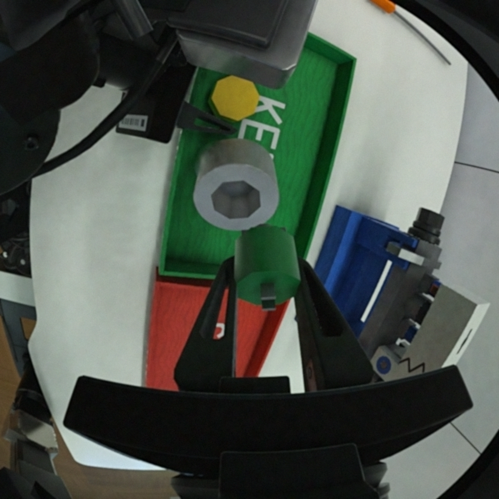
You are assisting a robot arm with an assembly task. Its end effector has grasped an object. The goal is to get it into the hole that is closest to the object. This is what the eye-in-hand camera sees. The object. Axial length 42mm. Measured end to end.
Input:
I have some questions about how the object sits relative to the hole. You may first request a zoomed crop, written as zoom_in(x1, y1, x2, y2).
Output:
zoom_in(180, 160, 370, 350)
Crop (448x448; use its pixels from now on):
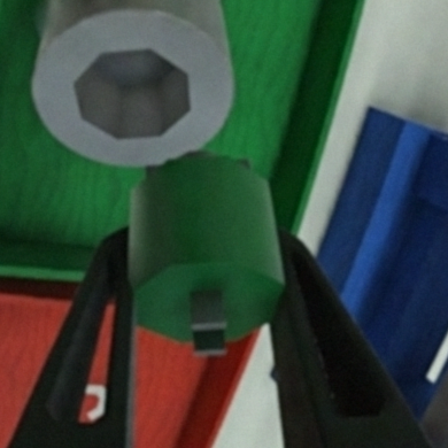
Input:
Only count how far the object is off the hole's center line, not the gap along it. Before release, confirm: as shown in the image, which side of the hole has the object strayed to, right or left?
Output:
Right
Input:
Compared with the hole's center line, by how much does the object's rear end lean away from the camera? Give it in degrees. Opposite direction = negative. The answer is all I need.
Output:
-0.3
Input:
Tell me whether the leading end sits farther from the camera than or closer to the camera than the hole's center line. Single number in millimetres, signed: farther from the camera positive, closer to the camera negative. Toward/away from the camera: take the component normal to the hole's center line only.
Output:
-5.7
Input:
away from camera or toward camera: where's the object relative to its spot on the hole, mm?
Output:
toward camera, 5.7 mm
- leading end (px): (198, 170)
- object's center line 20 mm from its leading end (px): (203, 241)
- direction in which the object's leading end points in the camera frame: [-0.01, -0.76, 0.65]
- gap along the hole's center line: 33.3 mm
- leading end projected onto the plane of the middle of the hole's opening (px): (191, 79)
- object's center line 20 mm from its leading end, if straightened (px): (202, 242)
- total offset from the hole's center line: 16.6 mm
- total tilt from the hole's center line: 0.3°
